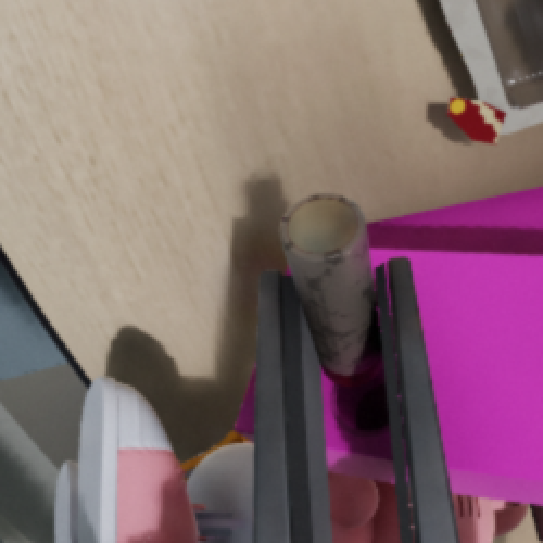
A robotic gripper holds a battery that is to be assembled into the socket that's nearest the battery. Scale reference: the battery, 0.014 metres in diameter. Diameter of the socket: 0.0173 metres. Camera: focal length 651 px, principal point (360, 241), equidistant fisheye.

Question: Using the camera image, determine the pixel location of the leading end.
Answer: (352, 361)
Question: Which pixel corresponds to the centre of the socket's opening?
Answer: (370, 396)
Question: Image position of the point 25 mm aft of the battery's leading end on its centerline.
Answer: (339, 305)
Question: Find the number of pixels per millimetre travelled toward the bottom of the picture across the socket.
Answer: 3.9
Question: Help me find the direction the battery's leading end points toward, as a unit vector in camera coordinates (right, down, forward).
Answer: [0.09, 0.59, 0.80]
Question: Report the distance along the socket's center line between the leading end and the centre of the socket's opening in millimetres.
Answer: 10.6 mm
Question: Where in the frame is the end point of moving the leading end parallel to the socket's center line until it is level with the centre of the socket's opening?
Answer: (367, 378)
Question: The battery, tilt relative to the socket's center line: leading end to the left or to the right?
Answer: Left
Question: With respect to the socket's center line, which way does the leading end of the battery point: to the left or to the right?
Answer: Left
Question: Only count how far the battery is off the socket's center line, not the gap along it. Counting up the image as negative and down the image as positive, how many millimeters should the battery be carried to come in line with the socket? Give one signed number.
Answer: +4.6 mm
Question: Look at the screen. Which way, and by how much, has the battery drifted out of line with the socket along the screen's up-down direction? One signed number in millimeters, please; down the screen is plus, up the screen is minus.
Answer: -4.6 mm
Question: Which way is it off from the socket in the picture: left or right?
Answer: Left
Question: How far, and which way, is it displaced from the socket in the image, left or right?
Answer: 0.9 mm left
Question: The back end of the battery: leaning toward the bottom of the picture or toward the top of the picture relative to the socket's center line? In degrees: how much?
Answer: Up, 2°
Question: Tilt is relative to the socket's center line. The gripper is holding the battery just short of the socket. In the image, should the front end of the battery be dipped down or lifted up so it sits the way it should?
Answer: up
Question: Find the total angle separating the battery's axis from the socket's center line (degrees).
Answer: 14°
